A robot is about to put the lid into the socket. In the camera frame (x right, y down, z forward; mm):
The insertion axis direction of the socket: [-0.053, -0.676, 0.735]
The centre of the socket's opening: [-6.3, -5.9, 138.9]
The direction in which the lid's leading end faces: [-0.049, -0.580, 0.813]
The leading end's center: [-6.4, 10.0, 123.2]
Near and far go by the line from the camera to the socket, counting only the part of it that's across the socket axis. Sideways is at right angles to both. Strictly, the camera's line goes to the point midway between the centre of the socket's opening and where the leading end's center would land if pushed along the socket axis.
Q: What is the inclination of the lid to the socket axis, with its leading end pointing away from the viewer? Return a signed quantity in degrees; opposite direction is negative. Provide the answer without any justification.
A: 7

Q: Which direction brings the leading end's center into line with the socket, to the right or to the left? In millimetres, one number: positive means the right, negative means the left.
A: 1

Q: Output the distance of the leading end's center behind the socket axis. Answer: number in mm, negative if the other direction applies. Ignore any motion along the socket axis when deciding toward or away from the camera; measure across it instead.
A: 1
